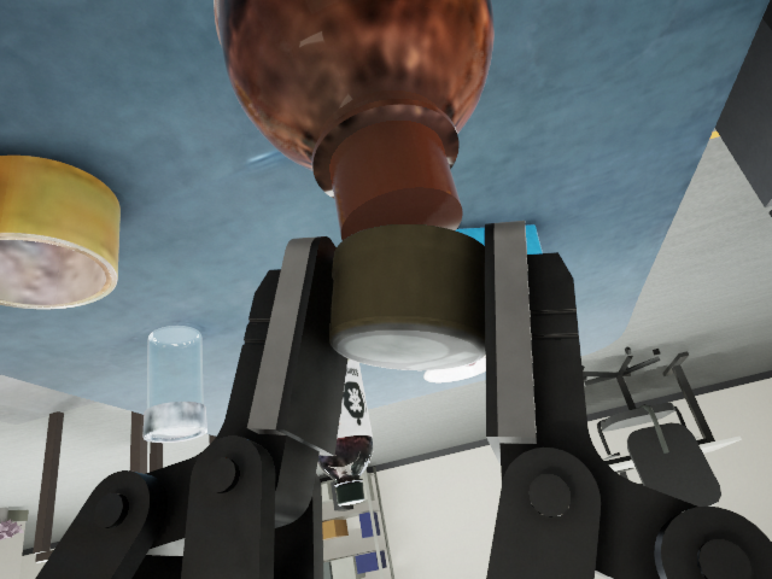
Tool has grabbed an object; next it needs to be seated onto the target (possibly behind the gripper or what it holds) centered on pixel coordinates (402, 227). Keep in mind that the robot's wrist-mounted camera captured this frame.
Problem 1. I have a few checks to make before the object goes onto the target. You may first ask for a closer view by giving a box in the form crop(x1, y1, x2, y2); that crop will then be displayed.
crop(270, 100, 520, 350)
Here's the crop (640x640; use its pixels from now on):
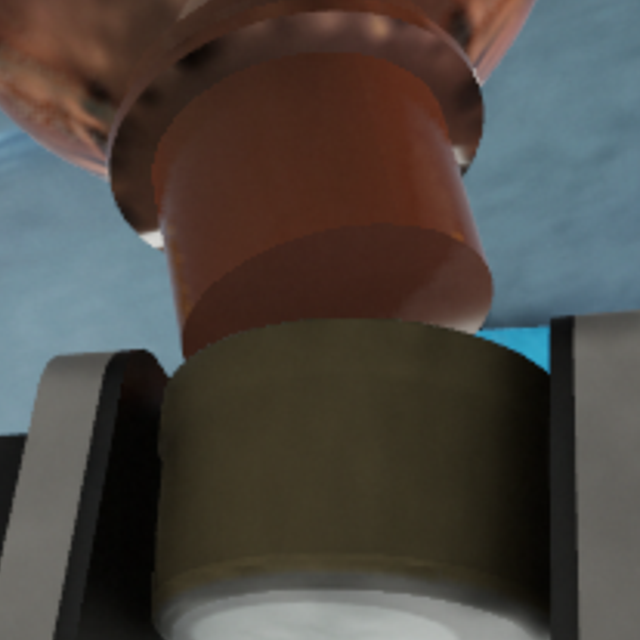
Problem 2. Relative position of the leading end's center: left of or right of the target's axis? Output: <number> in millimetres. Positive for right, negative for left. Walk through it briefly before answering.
Leading end at (365, 417), target at (338, 325)
Gap along the axis ≈ 8.5 mm
Pushed straight on, it lands at (342, 324)
Its miss has a component of 4.6 px right
Scale that way ≈ 12.7 px/mm
Offset = 4.6 / 12.7 = 0.4 mm
So: 0.4
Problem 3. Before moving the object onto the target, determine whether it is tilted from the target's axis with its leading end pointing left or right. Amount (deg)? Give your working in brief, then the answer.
Leading end at (365, 417)
10 mm back along its center line: (359, 540)
If it were straight, that would be at (393, 534)
The difference has a component of 34.8 px left
At about 13.72 px/mm, that's 34.8 / 13.72 = 2.5 mm
Its rear end leans asin(2.5 / 10) = 14° that way, so its leading end points right
So: 14° right
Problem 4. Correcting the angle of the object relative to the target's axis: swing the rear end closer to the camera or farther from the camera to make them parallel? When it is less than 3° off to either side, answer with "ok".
ok
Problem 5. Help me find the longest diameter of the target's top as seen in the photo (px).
321
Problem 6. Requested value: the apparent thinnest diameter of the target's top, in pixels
173
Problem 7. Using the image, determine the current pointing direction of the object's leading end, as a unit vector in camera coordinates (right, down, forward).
[0.06, -0.92, 0.39]
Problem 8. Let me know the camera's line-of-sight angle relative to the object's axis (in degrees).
64
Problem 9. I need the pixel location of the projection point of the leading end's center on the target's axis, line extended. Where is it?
(360, 417)
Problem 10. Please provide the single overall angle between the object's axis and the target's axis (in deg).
15
